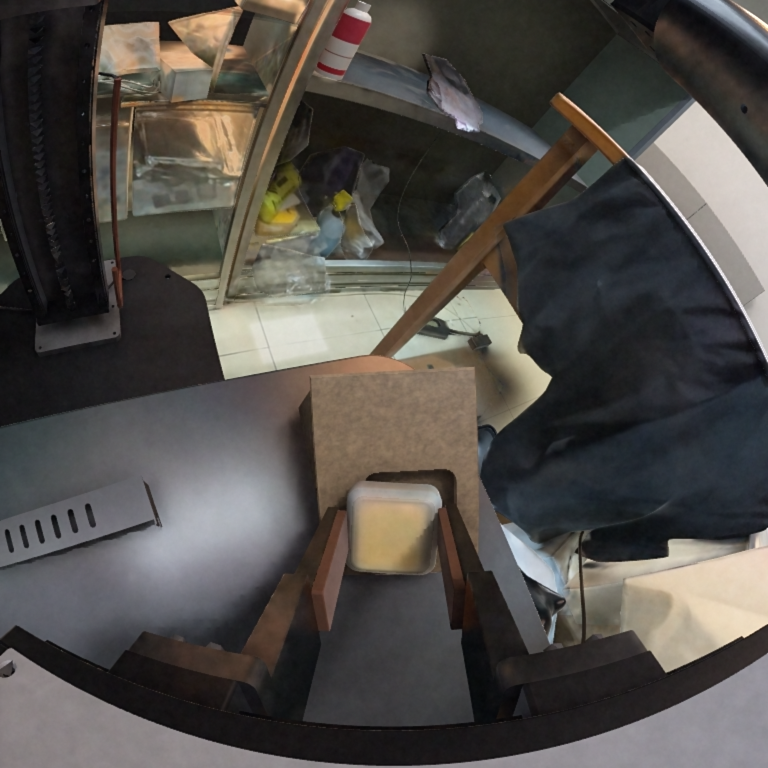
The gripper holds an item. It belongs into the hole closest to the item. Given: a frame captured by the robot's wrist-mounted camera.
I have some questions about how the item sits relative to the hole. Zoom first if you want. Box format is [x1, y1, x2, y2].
[280, 390, 520, 630]
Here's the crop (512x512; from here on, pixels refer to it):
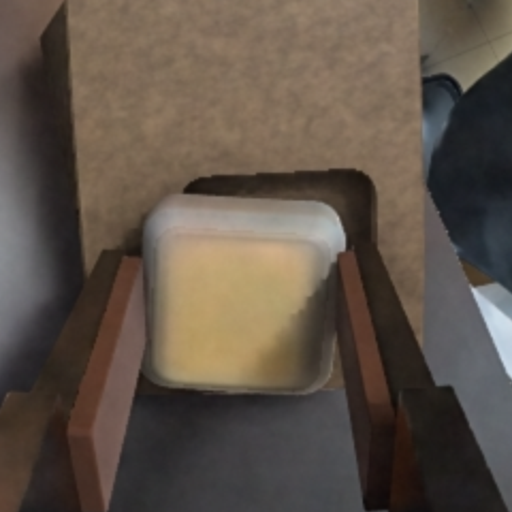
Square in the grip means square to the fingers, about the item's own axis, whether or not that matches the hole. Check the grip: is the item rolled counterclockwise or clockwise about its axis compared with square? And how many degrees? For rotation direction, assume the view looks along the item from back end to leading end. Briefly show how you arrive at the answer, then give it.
Across its leading end, its midline runs from [147, 278] to [333, 290]
Square in the fingers, that would run from [147, 286] to [334, 282]
So it's rolled about 6° clockwise
Answer: 6 deg clockwise
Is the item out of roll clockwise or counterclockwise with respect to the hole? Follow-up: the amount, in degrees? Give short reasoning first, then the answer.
Across its leading end, its midline runs from [147, 278] to [333, 290]
Matched to the hole, that would run from [147, 288] to [334, 281]
So it's rolled about 6° clockwise
Answer: 6 deg clockwise
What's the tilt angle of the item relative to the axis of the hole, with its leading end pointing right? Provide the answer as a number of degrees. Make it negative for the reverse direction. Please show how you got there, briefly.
Leading end at [240, 285]
10 mm back along its center line: [239, 306]
If it were straight, that would be at [239, 306]
The difference has a component of 0.0 px left
At about 5.97 px/mm, that's 0.0 / 5.97 = 0.0 mm
Its back end leans asin(0.0 / 10) = 0° that way
Answer: 0
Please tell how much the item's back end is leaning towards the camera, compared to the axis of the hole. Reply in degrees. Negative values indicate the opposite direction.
0
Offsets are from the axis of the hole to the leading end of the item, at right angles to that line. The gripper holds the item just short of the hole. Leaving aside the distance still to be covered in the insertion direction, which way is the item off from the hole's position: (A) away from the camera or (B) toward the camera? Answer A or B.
A
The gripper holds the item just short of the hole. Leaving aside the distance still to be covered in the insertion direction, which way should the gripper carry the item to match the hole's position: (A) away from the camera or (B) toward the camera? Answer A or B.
B
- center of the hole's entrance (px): [280, 266]
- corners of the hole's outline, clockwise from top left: [177, 176], [376, 166], [378, 348], [189, 357]
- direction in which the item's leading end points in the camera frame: [0.04, 0.02, 1.00]
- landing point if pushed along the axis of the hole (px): [240, 283]
